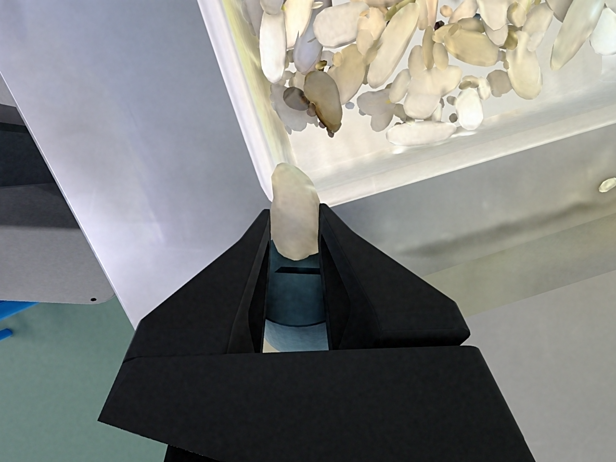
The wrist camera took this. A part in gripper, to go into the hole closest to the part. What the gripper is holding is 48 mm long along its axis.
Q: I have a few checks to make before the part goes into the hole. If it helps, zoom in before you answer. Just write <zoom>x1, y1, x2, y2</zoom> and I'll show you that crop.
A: <zoom>210, 110, 380, 280</zoom>
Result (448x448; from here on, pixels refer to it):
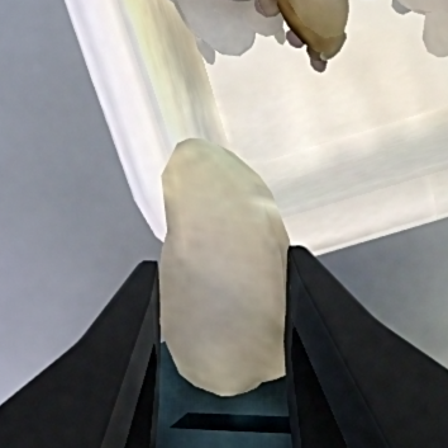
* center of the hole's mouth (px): x=241, y=423
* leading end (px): x=235, y=394
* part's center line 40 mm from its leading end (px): x=212, y=186
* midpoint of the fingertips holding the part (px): x=222, y=280
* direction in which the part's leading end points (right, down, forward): [0.09, 0.93, 0.36]
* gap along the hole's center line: 2 mm
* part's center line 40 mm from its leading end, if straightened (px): x=211, y=223
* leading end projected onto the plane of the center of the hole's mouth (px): x=237, y=402
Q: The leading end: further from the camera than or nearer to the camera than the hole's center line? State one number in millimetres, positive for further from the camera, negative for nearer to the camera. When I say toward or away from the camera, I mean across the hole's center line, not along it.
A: +5
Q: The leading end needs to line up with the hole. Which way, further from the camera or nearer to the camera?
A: nearer
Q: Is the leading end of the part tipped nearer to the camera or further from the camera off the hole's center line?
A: nearer
